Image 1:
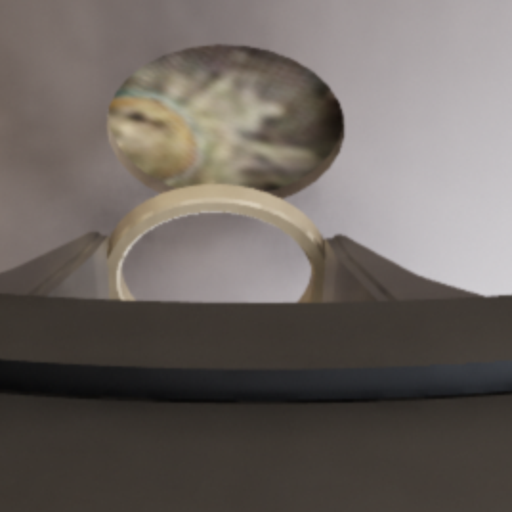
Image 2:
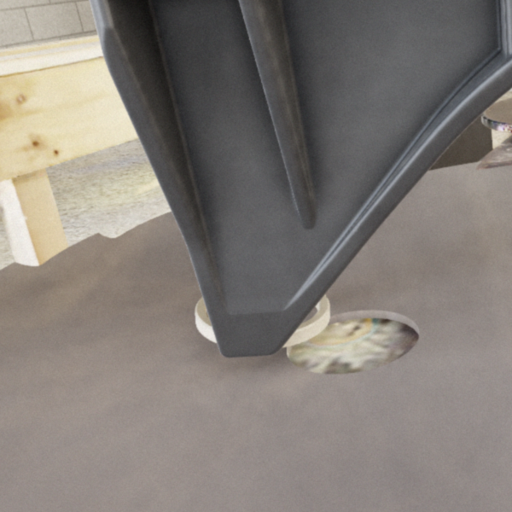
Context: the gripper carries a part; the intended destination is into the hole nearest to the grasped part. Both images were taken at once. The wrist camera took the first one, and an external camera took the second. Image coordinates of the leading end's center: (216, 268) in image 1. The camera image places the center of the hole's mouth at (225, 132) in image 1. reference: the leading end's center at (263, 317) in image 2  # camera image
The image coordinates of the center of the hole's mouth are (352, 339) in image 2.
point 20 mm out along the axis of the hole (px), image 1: (221, 252)
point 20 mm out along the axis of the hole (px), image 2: (339, 258)
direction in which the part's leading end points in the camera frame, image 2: [-0.02, 0.92, 0.39]
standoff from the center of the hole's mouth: 7.1 mm
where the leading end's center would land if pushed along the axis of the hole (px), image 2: (269, 344)
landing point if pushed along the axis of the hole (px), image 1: (218, 228)
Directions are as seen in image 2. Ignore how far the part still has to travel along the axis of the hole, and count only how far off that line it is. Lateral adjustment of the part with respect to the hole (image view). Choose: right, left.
Right
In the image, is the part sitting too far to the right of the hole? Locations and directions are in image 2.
No
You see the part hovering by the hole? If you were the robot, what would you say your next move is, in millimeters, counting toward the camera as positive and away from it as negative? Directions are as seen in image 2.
+5.8 mm
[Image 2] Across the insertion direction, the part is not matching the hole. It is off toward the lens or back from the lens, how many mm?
Back from the lens, 5.8 mm.
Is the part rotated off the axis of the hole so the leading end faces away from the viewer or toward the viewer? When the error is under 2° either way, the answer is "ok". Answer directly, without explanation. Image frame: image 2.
away
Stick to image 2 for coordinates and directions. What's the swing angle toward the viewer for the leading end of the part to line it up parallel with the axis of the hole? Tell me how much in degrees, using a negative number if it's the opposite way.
3
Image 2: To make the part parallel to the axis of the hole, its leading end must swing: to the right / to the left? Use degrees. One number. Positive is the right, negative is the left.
9
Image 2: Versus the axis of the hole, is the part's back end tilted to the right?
yes
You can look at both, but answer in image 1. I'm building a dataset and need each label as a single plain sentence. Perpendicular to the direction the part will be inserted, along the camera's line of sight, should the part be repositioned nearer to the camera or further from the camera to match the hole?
It should be repositioned nearer to the camera.
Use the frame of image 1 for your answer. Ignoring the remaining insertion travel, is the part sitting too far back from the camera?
Yes.
